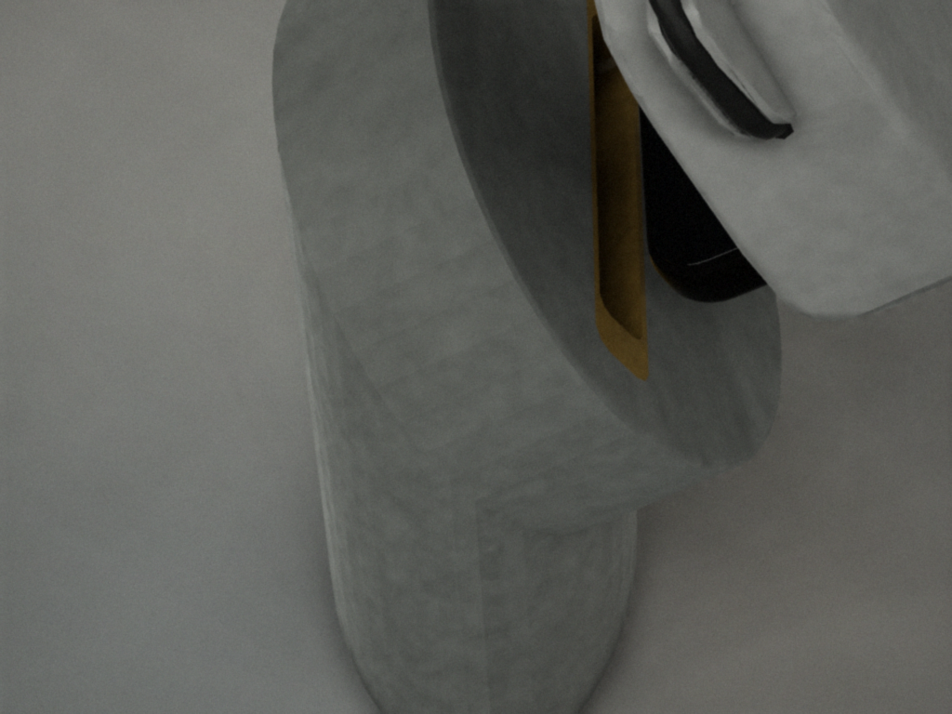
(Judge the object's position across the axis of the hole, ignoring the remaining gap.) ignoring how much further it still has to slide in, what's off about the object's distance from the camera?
it's too far

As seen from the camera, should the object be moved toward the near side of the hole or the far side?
near

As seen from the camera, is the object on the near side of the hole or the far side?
far

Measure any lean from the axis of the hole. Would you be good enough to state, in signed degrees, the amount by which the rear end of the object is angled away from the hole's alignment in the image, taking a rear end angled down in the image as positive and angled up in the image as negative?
+2°

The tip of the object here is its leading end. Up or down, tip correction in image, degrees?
Down 2°

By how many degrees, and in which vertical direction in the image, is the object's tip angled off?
2° up

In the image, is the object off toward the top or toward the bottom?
Bottom

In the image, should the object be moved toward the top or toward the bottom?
Top

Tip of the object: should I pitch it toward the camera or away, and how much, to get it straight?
Away, 2°

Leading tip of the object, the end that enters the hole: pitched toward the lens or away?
Toward the lens
